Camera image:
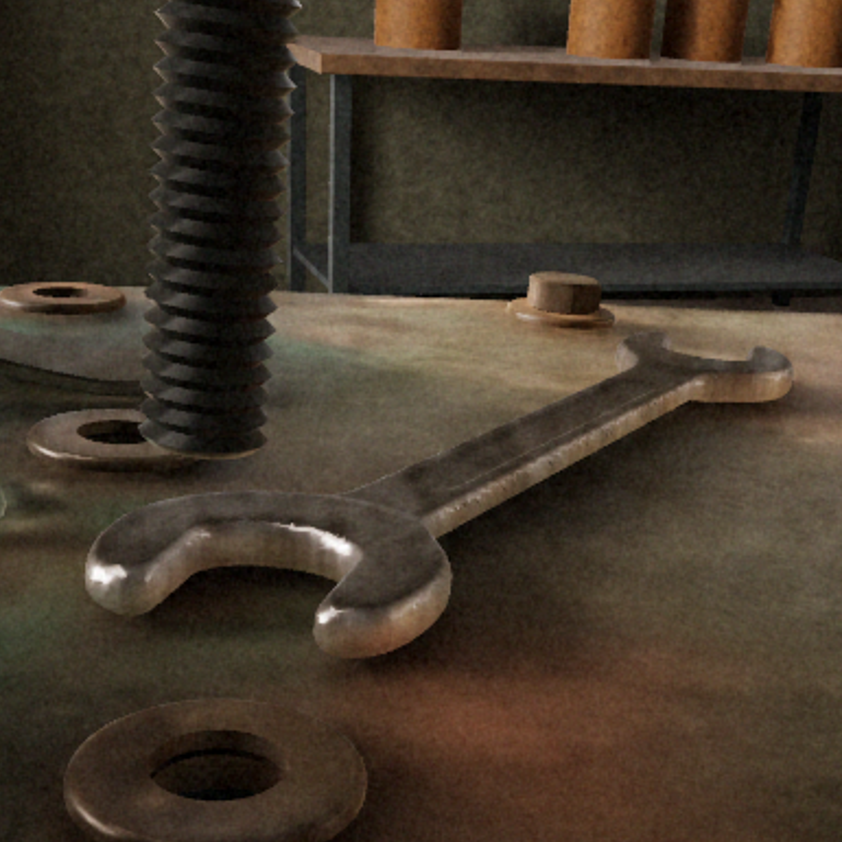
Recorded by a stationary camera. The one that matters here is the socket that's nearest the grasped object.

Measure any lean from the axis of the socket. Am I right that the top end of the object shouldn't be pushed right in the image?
Yes
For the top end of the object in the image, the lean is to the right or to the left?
right
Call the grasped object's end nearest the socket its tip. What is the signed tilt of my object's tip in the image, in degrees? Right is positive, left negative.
-2°
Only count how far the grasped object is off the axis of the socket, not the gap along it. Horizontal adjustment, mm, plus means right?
1.6 mm
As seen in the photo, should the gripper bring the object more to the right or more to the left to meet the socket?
It should bring it more to the right.
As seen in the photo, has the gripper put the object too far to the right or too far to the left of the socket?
It has put it too far to the left.
